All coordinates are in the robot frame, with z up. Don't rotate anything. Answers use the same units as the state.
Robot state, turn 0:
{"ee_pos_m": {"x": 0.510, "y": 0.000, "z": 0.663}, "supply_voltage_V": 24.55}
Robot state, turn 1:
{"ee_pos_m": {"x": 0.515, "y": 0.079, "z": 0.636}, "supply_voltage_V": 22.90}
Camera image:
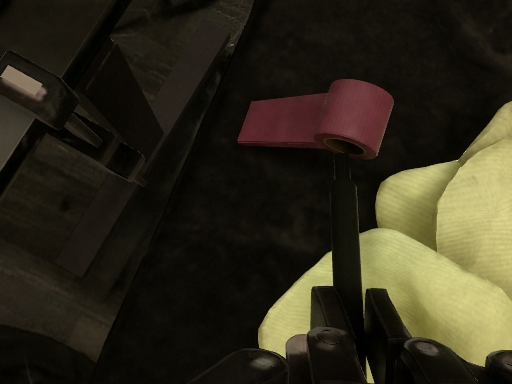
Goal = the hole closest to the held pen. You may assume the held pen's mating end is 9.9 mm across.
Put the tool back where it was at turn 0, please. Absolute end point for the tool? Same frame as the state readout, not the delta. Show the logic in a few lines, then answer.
Now at {"x": 0.515, "y": 0.079, "z": 0.636}
Move by {"x": -0.005, "y": -0.079, "z": 0.027}
x: 0.515 - 0.005 = 0.510
y: 0.079 - 0.079 = 0.000
z: 0.636 + 0.027 = 0.663
Answer: {"x": 0.510, "y": 0.000, "z": 0.663}

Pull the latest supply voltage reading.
22.90 V
